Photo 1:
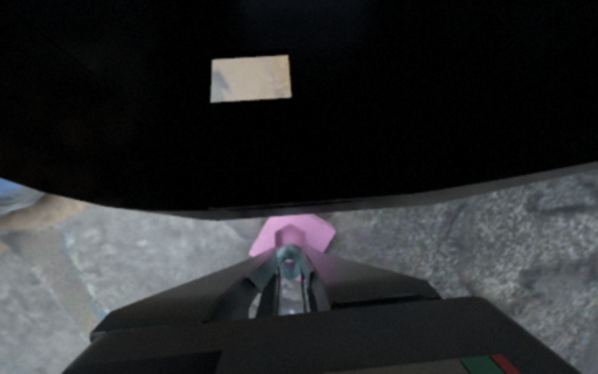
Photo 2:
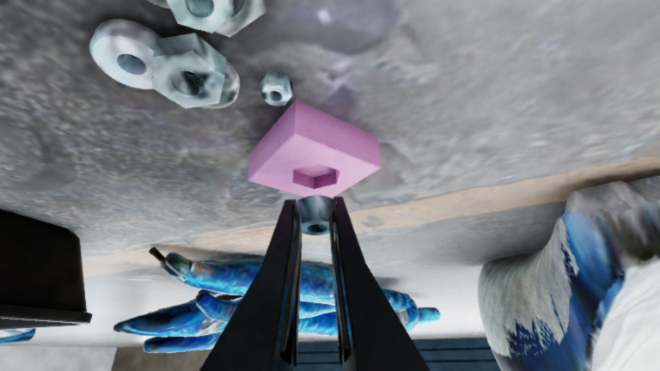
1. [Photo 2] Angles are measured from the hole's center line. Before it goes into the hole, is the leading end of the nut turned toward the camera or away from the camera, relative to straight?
away
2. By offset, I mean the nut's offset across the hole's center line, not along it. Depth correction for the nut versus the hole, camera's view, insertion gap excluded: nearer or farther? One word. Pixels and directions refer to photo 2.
farther
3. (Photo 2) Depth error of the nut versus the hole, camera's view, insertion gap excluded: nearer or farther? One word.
nearer
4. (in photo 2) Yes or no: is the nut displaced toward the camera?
Yes
